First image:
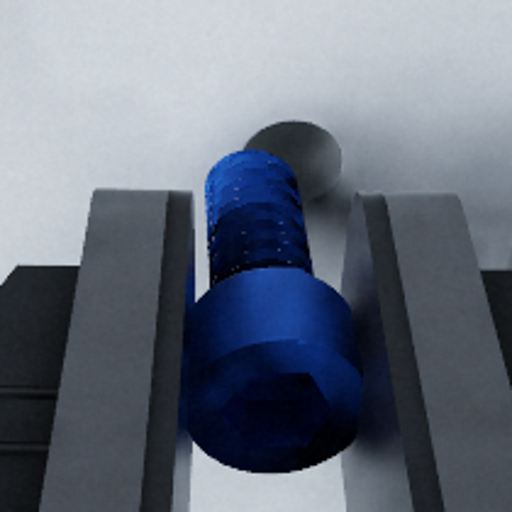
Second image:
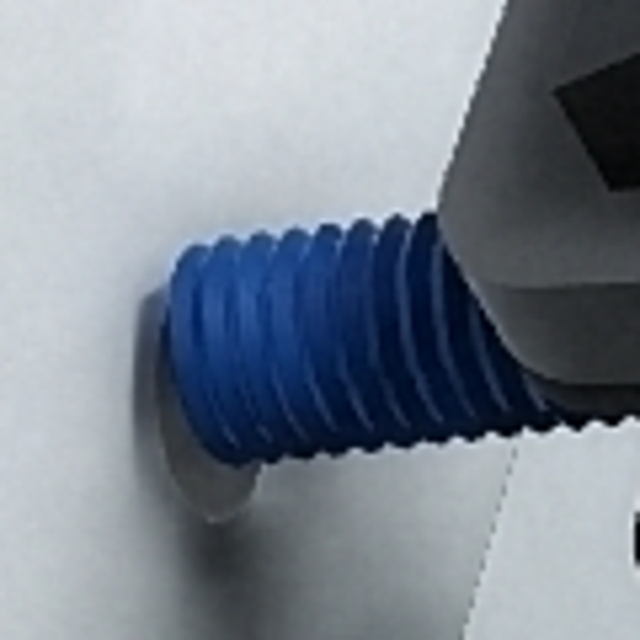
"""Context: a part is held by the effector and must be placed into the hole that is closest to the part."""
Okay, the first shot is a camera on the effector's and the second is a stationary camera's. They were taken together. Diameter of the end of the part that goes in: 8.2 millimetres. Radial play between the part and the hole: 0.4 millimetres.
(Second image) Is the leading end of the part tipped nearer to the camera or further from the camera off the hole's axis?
nearer
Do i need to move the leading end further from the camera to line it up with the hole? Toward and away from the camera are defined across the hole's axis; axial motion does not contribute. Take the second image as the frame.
yes
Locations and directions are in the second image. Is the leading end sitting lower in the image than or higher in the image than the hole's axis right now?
higher
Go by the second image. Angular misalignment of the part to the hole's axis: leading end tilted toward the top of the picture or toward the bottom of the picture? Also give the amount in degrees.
down, 3°
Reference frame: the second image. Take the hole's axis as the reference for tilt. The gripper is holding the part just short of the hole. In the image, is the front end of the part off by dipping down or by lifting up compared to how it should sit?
down
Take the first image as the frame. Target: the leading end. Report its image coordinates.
[251, 187]
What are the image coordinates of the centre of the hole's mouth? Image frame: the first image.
[291, 164]
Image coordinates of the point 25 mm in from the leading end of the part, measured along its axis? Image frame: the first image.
[273, 379]
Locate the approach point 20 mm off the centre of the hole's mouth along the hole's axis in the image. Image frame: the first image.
[311, 322]
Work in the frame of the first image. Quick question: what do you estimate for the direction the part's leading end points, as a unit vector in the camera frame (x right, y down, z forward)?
[-0.06, -0.60, 0.80]
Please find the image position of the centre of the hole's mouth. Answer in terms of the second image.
[216, 394]
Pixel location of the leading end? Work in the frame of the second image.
[212, 353]
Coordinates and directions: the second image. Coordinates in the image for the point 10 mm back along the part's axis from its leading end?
[475, 323]
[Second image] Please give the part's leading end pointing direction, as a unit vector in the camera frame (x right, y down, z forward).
[-0.90, 0.14, 0.41]
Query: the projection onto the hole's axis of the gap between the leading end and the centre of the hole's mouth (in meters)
0.002 m
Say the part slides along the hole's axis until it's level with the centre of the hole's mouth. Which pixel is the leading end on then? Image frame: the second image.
[171, 355]
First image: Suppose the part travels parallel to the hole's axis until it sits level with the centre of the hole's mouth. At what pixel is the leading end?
[250, 175]
